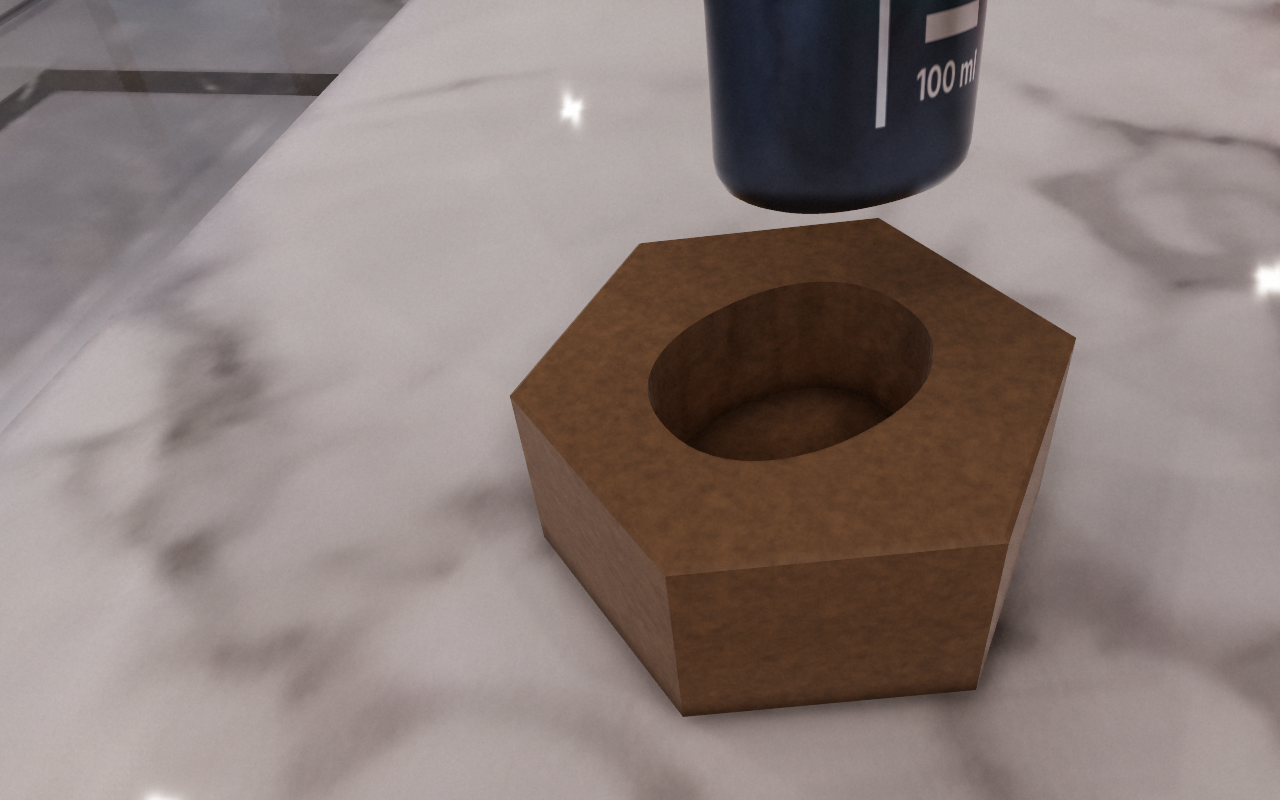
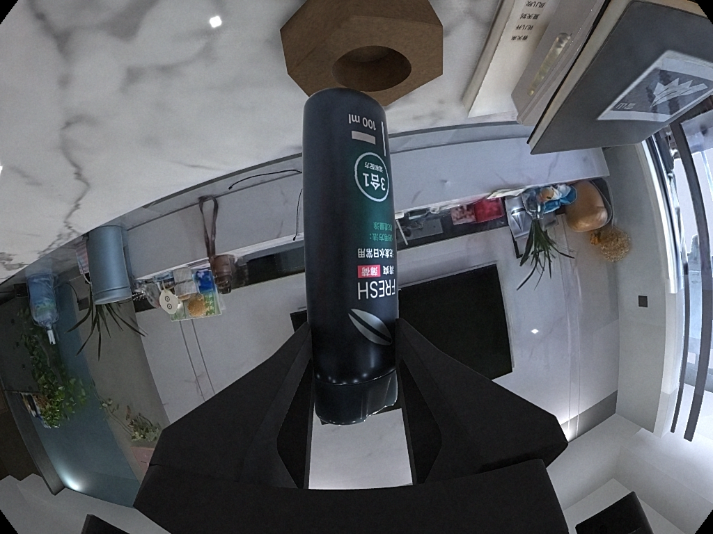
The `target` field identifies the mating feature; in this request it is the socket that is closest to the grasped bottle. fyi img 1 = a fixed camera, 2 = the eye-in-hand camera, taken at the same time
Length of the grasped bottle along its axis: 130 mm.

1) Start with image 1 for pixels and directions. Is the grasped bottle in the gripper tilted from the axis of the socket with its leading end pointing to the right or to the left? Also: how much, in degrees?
Left, 1°
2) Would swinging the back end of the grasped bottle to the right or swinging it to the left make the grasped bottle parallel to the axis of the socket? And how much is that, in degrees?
Left, 1°
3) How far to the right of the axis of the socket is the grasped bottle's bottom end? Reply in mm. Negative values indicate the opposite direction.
6.4
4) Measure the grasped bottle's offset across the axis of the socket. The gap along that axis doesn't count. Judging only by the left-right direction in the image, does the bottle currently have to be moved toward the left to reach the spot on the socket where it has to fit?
Yes
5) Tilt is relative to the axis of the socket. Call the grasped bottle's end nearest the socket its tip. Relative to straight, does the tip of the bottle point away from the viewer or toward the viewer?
toward
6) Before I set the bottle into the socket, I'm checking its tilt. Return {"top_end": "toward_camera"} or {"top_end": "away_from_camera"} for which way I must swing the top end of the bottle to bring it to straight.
{"top_end": "toward_camera"}
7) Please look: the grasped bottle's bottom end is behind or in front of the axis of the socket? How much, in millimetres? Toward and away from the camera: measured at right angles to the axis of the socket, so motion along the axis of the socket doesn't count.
Behind, 17.5 mm
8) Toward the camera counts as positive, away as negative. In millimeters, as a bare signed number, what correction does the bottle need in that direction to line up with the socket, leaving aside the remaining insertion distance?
17.5
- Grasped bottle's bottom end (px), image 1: (840, 177)
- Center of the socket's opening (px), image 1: (790, 363)
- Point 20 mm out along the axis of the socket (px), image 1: (791, 248)
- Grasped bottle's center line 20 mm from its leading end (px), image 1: (848, 32)
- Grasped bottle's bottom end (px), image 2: (345, 104)
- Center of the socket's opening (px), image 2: (373, 70)
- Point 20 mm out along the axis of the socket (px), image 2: (384, 103)
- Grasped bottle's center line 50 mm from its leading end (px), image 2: (350, 214)
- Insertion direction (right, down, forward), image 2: [-0.23, -0.97, 0.00]
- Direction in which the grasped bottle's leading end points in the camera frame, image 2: [-0.04, -1.00, 0.00]
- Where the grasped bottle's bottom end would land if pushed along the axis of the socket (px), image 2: (336, 71)
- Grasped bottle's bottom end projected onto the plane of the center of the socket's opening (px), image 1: (835, 290)
